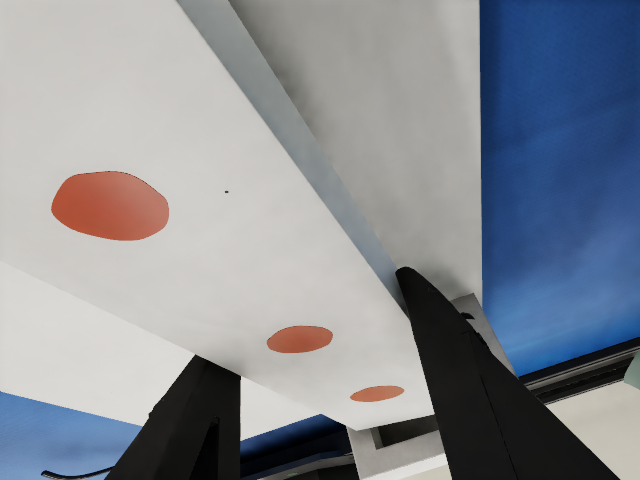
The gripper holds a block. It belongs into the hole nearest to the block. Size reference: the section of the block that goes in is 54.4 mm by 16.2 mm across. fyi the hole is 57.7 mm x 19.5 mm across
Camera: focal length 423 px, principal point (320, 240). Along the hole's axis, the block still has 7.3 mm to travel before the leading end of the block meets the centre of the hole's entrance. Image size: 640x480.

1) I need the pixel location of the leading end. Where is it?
(408, 401)

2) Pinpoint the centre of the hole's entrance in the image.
(427, 409)

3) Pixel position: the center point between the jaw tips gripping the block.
(301, 297)

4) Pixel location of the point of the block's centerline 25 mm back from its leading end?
(392, 387)

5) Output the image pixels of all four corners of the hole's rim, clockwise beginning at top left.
(363, 407), (477, 369), (497, 411), (376, 450)

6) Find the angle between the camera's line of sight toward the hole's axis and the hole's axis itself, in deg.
11.3

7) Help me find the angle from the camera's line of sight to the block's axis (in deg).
18.9

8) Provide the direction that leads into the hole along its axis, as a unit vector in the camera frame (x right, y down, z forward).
[0.30, 0.52, 0.80]

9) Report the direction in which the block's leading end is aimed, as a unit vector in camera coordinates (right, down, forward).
[0.43, 0.51, 0.75]

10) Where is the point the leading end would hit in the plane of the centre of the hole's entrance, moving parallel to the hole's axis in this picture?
(410, 404)

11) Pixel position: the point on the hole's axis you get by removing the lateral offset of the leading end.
(426, 406)

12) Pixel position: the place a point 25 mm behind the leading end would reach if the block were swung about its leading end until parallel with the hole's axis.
(400, 388)

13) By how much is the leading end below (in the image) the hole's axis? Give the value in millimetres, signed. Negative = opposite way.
-2.7

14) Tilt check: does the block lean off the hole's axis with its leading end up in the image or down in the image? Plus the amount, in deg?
1.2° down

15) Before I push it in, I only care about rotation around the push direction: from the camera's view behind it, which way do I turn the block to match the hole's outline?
Counterclockwise

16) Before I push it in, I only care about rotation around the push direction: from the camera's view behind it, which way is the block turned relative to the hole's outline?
Clockwise

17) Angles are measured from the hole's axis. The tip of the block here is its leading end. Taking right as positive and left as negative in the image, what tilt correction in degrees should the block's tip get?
-7.9°

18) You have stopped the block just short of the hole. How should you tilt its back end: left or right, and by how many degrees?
Right, 7.9°
